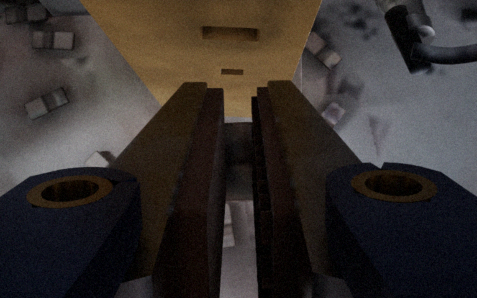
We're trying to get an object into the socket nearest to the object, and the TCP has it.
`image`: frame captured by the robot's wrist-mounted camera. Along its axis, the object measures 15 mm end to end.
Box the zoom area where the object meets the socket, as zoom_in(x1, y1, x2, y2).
zoom_in(80, 0, 330, 250)
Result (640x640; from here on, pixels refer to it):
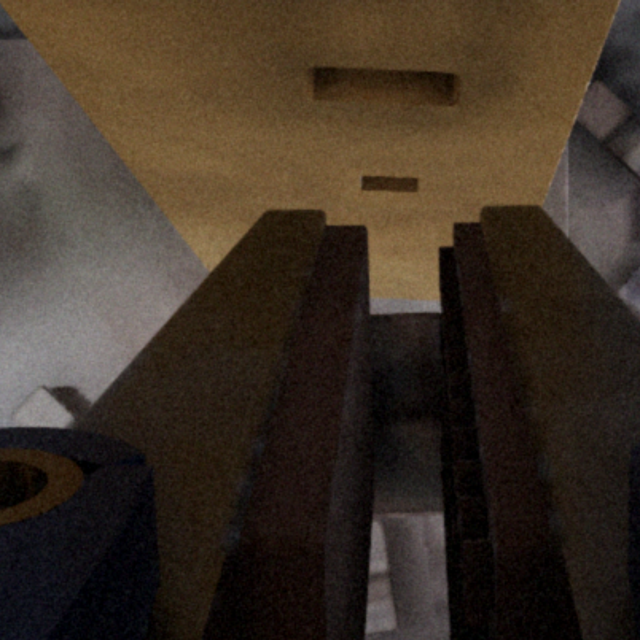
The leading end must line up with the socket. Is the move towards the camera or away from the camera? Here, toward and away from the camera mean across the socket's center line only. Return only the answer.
Towards
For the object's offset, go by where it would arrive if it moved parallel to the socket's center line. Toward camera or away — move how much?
3 mm toward the camera.
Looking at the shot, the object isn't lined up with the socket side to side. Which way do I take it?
Left
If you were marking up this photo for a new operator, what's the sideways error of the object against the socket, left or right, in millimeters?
Right, 2 mm
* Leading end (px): (401, 314)
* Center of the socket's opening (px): (381, 86)
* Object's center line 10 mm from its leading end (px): (406, 444)
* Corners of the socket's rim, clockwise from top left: (295, 65), (465, 72), (461, 106), (304, 99)
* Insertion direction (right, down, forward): [0.05, -0.99, 0.11]
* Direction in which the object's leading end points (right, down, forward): [-0.04, -0.99, 0.13]
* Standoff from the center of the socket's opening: 17 mm
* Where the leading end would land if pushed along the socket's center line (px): (411, 100)
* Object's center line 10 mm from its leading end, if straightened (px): (395, 445)
